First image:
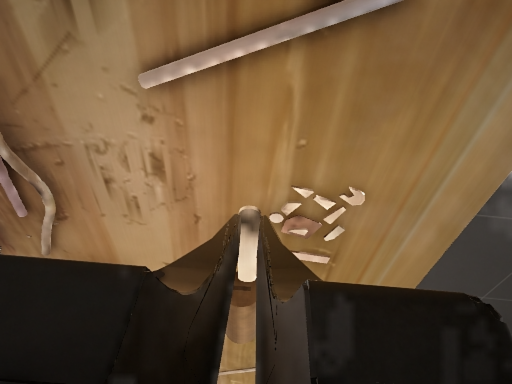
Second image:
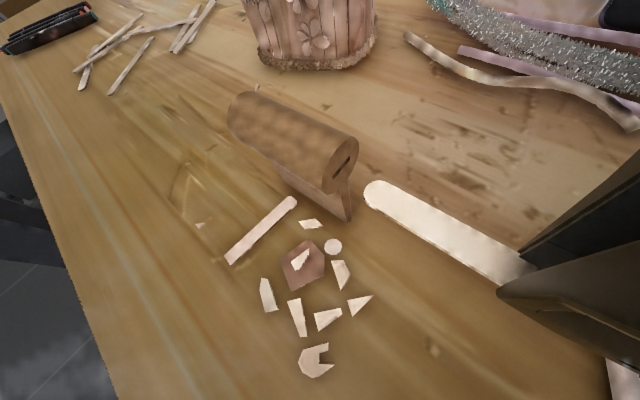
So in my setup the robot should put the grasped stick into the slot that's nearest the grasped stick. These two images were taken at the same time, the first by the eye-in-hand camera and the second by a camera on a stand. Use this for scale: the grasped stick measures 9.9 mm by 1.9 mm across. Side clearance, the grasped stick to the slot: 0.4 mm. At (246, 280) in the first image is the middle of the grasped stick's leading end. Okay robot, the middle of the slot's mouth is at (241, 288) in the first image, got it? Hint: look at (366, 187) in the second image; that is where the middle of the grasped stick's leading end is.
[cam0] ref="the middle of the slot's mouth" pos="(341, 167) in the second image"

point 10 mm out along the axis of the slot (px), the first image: (241, 279)
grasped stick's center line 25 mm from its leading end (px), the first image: (248, 254)
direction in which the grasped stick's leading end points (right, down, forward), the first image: [-0.05, 0.70, 0.71]
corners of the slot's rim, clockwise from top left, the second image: (349, 155), (350, 159), (333, 180), (332, 176)
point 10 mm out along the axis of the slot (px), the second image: (364, 180)
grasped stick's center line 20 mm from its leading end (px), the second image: (423, 220)
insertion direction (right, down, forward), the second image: [-0.76, -0.50, 0.41]
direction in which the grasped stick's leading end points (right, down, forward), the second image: [-0.76, -0.51, 0.41]
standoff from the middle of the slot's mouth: 12.8 mm
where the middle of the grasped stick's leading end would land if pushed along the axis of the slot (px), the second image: (336, 170)
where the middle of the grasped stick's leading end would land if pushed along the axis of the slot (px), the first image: (246, 291)
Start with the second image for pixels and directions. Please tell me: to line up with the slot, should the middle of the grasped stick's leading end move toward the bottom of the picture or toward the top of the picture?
up
